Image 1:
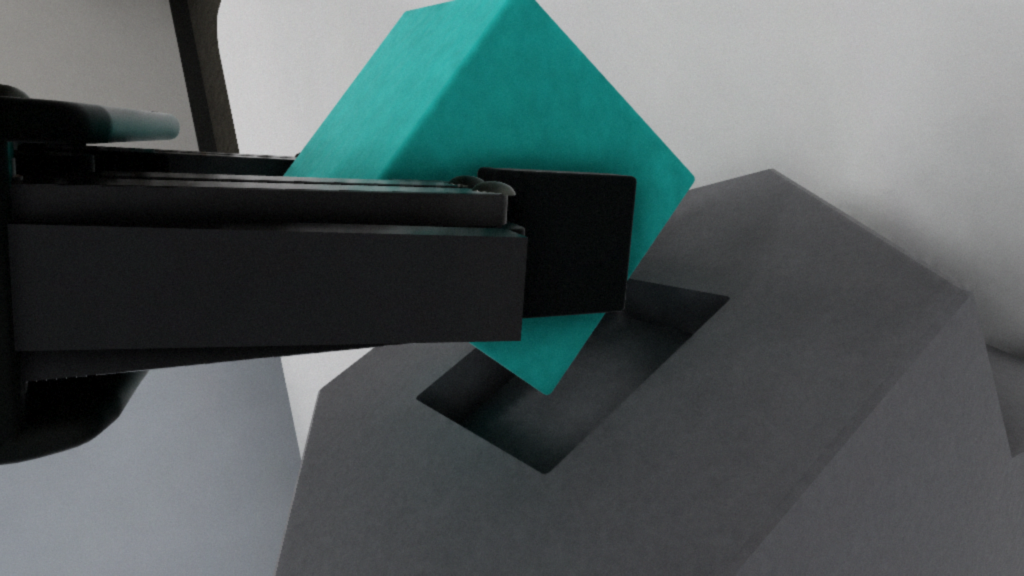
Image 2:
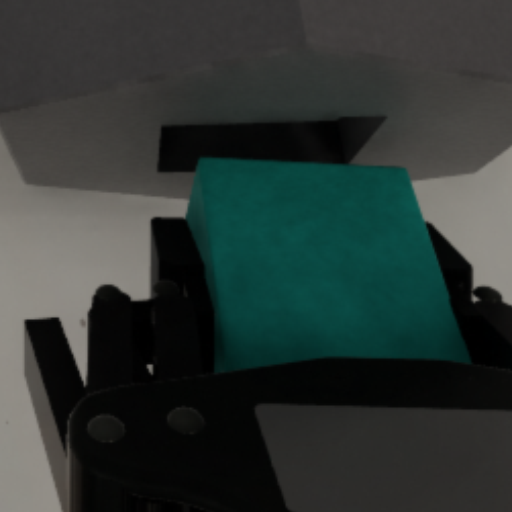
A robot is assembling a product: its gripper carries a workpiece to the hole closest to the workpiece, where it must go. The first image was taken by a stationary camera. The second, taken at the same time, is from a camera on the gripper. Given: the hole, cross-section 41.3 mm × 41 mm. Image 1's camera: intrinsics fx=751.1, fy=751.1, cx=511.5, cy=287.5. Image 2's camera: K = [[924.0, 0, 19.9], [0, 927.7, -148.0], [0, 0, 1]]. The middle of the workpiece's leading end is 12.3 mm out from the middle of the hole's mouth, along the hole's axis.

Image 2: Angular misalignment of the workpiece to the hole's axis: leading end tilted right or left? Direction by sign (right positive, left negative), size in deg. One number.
-3

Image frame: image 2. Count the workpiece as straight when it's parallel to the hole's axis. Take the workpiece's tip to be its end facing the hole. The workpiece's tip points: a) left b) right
a

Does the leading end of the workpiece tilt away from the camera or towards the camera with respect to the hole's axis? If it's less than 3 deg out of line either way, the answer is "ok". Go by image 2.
away

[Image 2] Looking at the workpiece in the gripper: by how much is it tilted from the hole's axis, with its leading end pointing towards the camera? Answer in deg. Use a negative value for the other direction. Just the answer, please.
-22

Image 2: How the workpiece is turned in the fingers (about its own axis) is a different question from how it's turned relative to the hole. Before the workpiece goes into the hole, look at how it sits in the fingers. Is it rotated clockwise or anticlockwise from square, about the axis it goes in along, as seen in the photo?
It's rotated clockwise from square.

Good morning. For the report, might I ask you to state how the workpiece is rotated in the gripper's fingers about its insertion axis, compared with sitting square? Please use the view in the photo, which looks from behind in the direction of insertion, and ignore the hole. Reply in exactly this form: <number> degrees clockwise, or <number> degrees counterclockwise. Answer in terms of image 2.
2 degrees clockwise

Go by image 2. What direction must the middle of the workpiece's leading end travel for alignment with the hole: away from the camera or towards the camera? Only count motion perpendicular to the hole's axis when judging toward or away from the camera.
towards

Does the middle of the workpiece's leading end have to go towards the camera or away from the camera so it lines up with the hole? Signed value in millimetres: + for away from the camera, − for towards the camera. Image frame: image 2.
-9.3

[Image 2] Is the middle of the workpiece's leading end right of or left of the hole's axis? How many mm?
2.3 mm right

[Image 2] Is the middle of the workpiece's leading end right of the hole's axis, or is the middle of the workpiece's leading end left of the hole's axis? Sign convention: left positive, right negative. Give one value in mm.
-2.3

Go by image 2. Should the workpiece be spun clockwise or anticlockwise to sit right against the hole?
anticlockwise

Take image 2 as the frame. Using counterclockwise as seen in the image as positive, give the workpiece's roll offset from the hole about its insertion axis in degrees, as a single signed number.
-7

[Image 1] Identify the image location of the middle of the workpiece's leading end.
(555, 259)

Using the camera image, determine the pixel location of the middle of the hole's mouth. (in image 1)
(561, 351)

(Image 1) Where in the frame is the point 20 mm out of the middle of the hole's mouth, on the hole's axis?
(509, 253)

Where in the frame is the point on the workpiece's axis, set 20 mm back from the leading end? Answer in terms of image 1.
(472, 189)

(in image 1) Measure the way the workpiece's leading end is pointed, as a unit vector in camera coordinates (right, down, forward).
[0.67, 0.53, 0.52]

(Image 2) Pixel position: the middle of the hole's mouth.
(261, 147)

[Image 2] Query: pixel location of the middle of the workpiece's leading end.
(282, 218)

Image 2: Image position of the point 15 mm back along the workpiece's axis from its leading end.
(297, 290)

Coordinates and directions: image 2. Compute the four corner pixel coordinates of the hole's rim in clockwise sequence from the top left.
(161, 122), (388, 115), (345, 167), (157, 172)

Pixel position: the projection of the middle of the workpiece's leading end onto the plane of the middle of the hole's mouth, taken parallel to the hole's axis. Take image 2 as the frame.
(274, 157)

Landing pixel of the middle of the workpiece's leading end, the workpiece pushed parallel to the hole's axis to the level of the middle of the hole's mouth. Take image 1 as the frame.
(583, 316)

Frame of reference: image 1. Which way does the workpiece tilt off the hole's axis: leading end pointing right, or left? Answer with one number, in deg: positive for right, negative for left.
19

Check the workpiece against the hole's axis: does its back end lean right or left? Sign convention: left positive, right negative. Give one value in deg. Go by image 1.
19
